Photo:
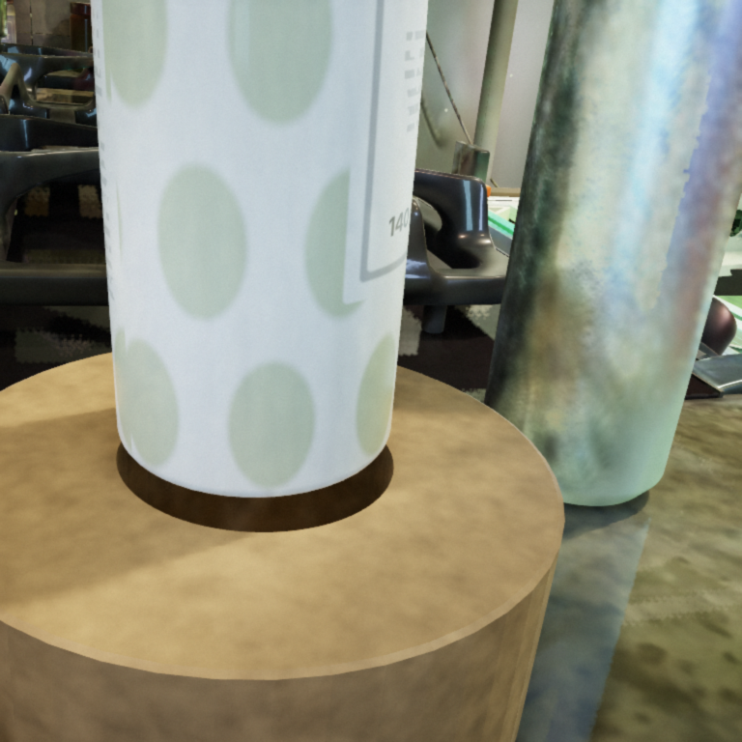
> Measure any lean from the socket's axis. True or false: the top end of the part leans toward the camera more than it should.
True

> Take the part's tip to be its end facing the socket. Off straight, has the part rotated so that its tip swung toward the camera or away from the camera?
Away from the camera

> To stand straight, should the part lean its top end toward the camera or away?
away

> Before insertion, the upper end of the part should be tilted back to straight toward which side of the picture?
Right

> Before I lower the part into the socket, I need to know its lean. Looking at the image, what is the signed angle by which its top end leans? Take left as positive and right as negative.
2°

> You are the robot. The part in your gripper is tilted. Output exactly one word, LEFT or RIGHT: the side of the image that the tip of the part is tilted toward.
RIGHT

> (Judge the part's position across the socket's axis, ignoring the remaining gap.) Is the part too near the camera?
No
